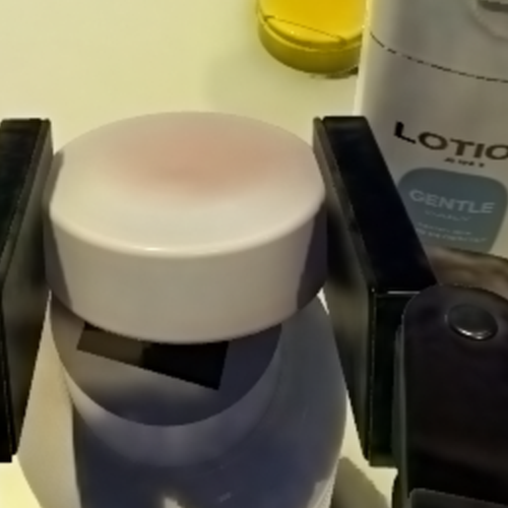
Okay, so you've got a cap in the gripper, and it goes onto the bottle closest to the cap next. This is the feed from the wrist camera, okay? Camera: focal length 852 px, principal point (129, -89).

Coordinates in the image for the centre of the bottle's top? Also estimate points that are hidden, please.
(165, 297)

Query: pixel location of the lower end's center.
(185, 249)

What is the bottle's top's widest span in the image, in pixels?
234

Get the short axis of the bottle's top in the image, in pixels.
228

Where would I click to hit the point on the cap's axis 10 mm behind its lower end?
(182, 183)

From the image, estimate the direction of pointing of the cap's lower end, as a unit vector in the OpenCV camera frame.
[0.06, 0.98, 0.18]

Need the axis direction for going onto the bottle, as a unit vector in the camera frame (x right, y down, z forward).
[0.09, 0.77, 0.64]

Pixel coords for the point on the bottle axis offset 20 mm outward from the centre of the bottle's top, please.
(156, 226)

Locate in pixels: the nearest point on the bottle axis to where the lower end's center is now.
(159, 253)

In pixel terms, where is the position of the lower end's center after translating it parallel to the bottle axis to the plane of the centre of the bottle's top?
(189, 294)

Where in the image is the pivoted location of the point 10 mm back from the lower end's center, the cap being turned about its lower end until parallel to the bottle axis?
(182, 210)

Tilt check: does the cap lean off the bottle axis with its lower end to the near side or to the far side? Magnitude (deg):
29 degrees to the near side

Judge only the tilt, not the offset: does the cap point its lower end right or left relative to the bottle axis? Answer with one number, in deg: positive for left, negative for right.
3

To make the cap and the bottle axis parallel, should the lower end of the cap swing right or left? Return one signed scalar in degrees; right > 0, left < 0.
3
